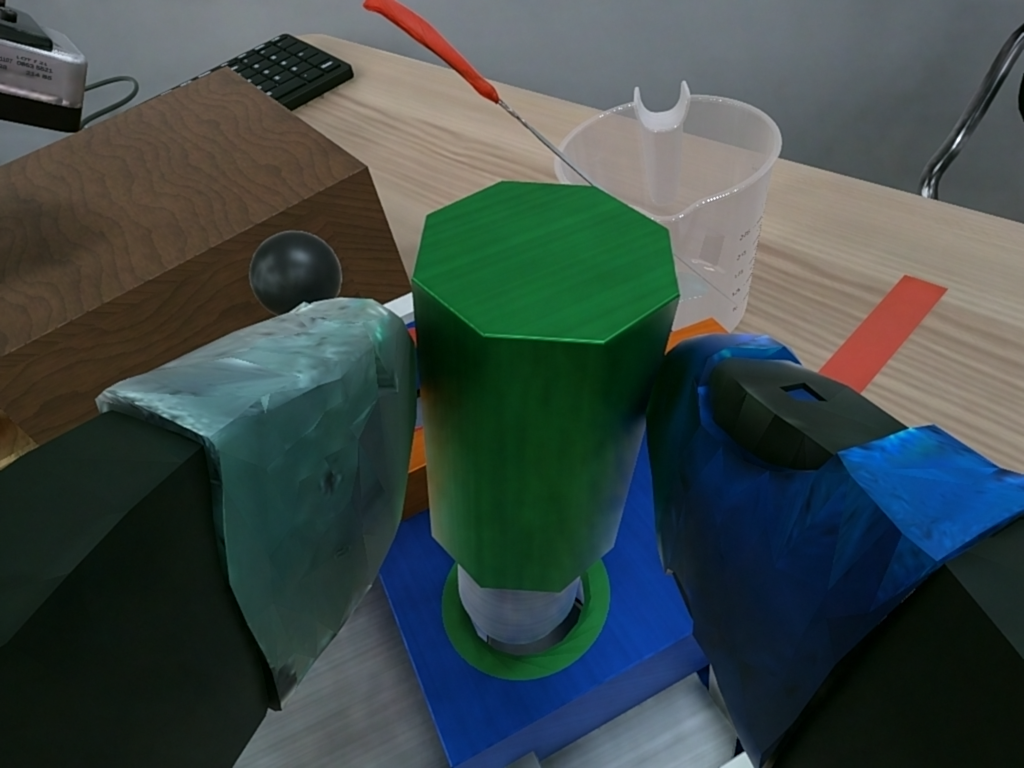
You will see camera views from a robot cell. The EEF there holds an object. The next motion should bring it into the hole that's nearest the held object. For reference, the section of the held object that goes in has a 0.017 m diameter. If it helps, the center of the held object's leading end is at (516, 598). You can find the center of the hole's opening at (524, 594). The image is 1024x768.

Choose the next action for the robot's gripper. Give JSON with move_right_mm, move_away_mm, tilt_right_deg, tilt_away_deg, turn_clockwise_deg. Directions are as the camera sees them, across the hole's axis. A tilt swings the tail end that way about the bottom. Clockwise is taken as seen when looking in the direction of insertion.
{"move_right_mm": 1.4, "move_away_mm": 3.4, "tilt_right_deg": -12, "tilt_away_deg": 4, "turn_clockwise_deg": 0}
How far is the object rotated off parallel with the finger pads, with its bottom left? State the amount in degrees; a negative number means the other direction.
-0.6
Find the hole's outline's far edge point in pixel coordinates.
(505, 543)
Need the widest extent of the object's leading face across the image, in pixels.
101 px
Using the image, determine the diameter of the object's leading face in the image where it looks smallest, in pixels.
93 px
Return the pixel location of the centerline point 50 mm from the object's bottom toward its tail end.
(537, 362)
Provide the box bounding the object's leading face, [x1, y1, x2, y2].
[466, 553, 566, 647]
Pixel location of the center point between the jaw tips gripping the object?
(540, 314)
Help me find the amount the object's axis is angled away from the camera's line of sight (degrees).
26.8 deg
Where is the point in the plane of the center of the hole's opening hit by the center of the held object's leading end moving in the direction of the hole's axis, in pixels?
(523, 616)
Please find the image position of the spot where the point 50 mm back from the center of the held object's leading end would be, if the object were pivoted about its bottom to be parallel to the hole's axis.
(427, 366)
